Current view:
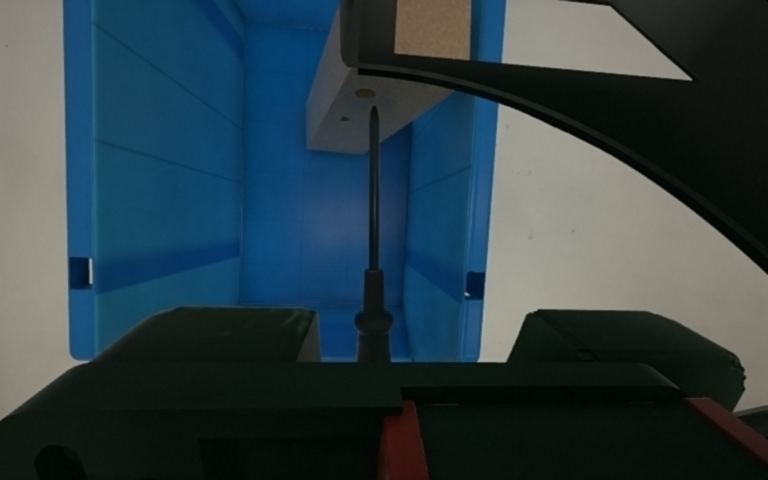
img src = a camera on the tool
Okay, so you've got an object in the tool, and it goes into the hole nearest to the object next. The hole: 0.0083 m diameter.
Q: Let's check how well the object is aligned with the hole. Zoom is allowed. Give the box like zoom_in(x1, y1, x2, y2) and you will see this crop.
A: zoom_in(310, 70, 430, 190)
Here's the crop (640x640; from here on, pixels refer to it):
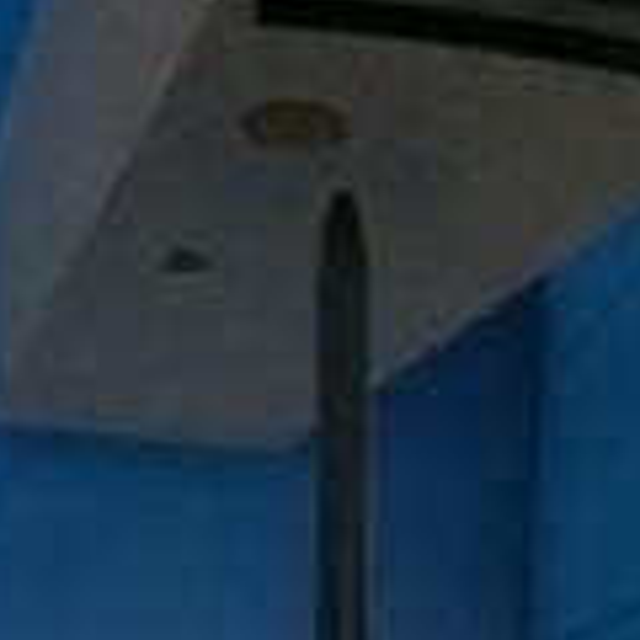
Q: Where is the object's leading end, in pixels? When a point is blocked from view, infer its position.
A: (343, 192)
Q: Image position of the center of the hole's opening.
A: (295, 126)
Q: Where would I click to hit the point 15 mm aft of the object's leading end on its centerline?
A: (342, 402)
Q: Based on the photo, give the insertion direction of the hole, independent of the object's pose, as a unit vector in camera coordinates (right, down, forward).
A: [0.01, -1.00, -0.07]
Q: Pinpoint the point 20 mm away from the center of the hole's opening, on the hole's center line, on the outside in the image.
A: (293, 411)
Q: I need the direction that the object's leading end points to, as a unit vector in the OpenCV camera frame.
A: [0.00, -1.00, -0.08]
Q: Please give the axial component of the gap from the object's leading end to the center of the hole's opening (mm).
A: 3.9
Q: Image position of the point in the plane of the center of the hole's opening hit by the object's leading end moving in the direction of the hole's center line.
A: (343, 136)
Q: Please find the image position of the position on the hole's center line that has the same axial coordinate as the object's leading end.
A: (294, 182)
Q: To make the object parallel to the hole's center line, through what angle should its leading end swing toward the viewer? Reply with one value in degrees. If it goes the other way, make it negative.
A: -1
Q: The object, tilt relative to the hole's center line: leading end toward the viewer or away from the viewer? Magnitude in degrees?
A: 1° toward
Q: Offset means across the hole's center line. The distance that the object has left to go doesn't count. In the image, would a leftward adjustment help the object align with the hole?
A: Yes
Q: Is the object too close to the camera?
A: No.
